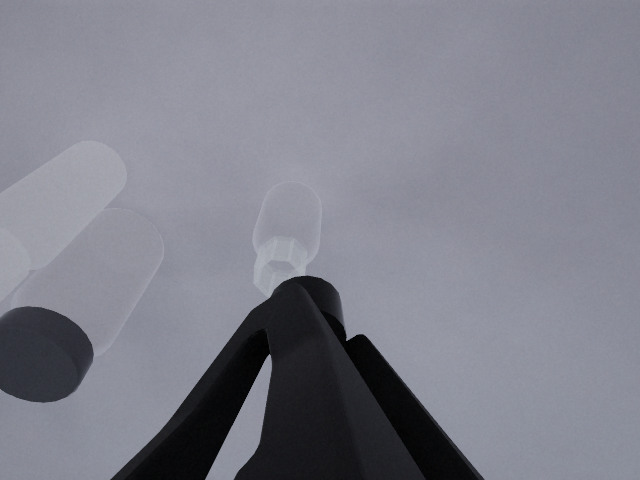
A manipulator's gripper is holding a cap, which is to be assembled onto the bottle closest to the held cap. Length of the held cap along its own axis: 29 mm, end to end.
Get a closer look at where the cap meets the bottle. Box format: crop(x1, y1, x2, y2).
crop(190, 190, 390, 390)
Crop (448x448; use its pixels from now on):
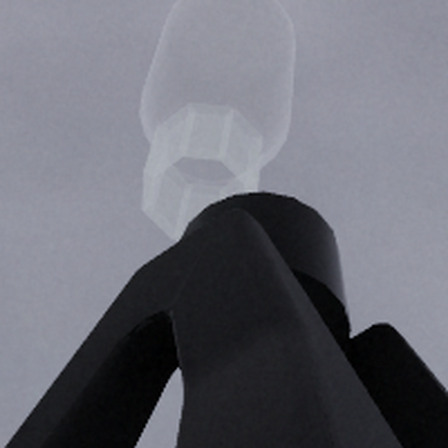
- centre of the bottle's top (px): [198, 196]
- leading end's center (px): [257, 259]
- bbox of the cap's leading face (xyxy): [176, 191, 339, 323]
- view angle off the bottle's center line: 34°
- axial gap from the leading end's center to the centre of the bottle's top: 6.8 mm
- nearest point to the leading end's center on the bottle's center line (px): [191, 231]
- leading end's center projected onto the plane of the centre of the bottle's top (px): [261, 224]
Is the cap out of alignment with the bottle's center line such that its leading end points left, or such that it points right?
left
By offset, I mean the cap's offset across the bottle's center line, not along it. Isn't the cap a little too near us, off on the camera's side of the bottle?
No
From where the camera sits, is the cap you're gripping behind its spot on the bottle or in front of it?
Behind
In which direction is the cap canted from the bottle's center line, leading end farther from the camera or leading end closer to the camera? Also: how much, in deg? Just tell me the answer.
farther, 2°
